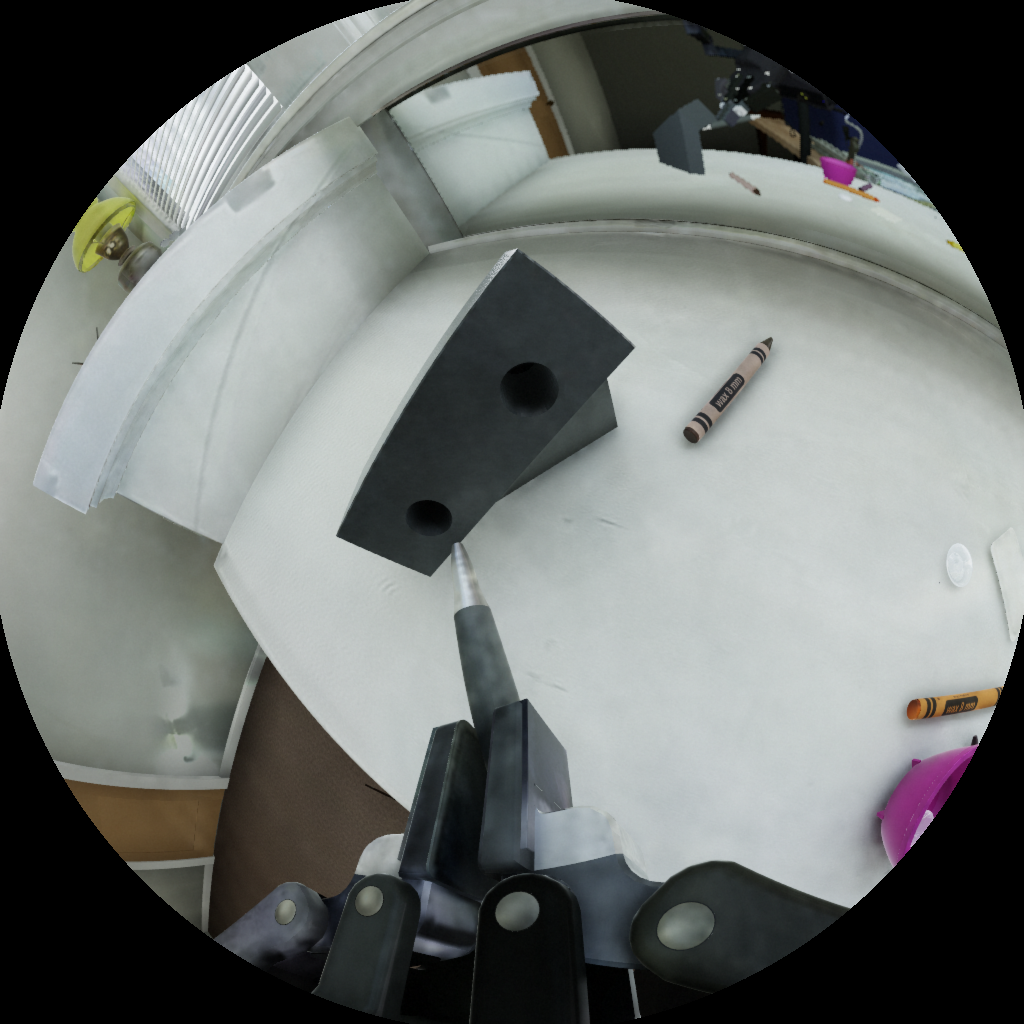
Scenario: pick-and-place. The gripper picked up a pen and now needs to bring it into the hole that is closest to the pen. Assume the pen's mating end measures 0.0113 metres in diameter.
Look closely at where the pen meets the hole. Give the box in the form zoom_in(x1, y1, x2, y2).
zoom_in(370, 430, 550, 610)
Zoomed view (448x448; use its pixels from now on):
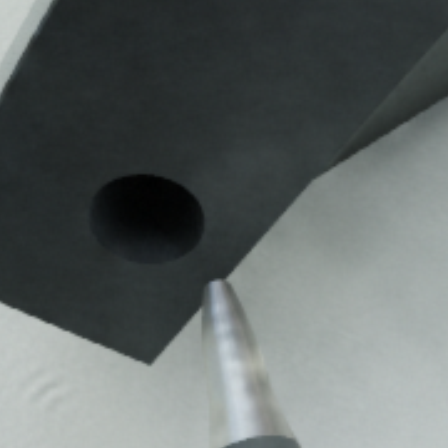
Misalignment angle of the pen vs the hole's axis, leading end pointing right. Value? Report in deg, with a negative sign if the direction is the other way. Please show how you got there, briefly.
Leading end at [217, 287]
10 mm back along its center line: [231, 354]
If it were straight, that would be at [215, 349]
The difference has a component of 17.2 px right
At about 8.74 px/mm, that's 17.2 / 8.74 = 2.0 mm
Its rear end leans asin(2.0 / 10) = 12° that way, so its leading end points left
Answer: -12
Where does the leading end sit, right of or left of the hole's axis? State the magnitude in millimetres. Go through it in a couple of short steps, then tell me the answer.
Leading end at [217, 287], hole at [146, 221]
Gap along the axis ≈ 9.8 mm
Pushed straight in, it lands at [219, 233]
Its miss has a component of 74.1 px right
Scale that way ≈ 7.74 px/mm
Offset = 74.1 / 7.74 = 9.6 mm
Answer: right, 9.6 mm
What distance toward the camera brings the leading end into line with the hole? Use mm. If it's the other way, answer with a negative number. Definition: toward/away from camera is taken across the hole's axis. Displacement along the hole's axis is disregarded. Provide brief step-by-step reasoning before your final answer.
Leading end at [217, 287], hole at [146, 221]
Gap along the axis ≈ 9.8 mm
Pushed straight in, it lands at [219, 233]
Its miss has a component of 5.5 px away from the camera
Scale that way ≈ 5.8 px/mm
Offset = 5.5 / 5.8 = 0.9 mm
Answer: 0.9
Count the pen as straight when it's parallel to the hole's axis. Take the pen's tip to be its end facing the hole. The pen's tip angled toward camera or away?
toward
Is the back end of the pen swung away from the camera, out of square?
Yes
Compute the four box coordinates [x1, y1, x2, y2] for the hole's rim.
[87, 174, 204, 263]
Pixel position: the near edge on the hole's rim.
[148, 174]
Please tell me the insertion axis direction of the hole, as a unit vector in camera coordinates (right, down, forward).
[-0.08, -0.64, 0.76]
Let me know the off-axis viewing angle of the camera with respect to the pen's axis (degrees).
52°
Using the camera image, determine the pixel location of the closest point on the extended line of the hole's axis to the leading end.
[139, 274]
